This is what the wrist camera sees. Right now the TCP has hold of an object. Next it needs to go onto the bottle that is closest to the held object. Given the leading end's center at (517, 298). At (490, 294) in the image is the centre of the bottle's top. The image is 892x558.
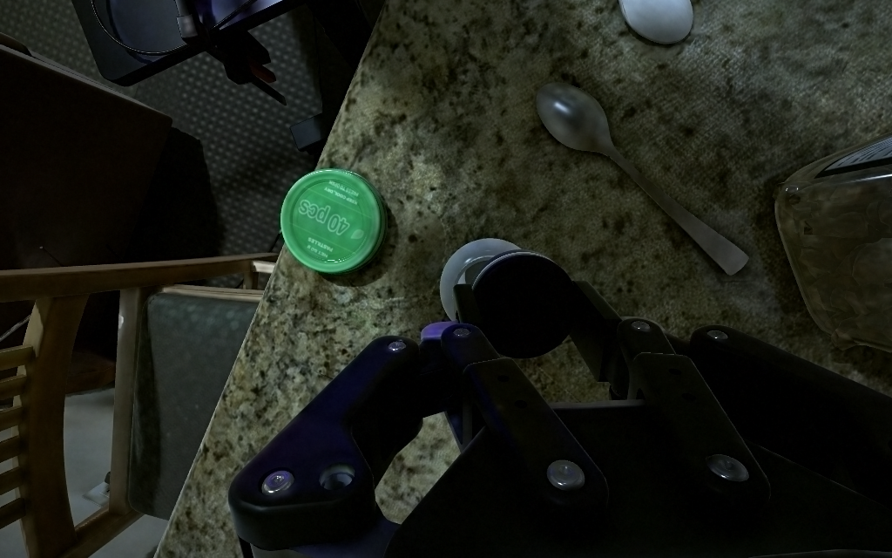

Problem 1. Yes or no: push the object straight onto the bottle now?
No. Tilt the object's rear end 7 deg to the left and 9 deg toward the top of the picture, pivoting on its leading end. Shift the object 10.6 mm to the left and 1.0 mm toward the bottom of the picture. Then push it straight on.
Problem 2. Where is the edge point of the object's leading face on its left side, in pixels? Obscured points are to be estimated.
(467, 300)
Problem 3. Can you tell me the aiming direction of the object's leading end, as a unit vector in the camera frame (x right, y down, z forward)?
[-0.03, -0.23, 0.97]
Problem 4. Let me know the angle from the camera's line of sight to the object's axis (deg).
20
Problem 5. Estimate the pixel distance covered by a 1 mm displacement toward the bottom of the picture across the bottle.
2.2
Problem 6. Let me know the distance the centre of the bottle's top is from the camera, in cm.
19.3 cm
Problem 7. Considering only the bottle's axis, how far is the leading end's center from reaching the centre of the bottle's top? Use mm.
Hard to tell when looking along the axis: probably 16 to 37 mm. A side view would settle it.
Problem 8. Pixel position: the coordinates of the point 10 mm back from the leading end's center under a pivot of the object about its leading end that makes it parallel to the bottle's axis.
(519, 302)
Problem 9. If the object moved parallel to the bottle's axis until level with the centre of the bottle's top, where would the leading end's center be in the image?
(514, 292)
